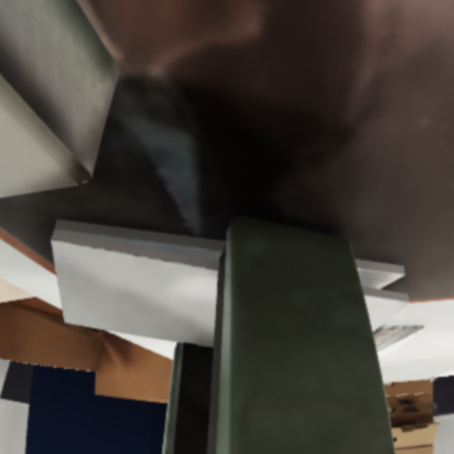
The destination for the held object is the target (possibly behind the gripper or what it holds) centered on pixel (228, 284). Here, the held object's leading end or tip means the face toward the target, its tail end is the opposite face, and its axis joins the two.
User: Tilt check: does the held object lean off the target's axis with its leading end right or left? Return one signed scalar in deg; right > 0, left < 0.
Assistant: 0

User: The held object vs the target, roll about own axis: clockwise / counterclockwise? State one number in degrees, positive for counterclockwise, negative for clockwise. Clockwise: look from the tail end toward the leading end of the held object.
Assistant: -1

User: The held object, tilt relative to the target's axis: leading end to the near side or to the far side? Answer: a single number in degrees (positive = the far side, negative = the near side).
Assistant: +13

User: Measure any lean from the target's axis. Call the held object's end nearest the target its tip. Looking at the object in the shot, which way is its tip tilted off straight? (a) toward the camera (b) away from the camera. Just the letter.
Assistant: b

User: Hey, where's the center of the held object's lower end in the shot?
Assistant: (226, 308)

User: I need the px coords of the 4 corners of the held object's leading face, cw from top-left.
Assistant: (54, 229), (407, 294), (333, 353), (66, 314)

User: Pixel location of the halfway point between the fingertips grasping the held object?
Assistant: (244, 310)

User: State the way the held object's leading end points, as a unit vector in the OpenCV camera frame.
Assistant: [0.04, -0.80, 0.60]

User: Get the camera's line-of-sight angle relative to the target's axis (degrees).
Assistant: 71°

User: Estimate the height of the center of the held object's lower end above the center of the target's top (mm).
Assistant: 6 mm

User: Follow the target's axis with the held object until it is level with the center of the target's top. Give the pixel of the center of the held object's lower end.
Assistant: (227, 283)

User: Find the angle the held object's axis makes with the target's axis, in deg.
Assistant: 13°
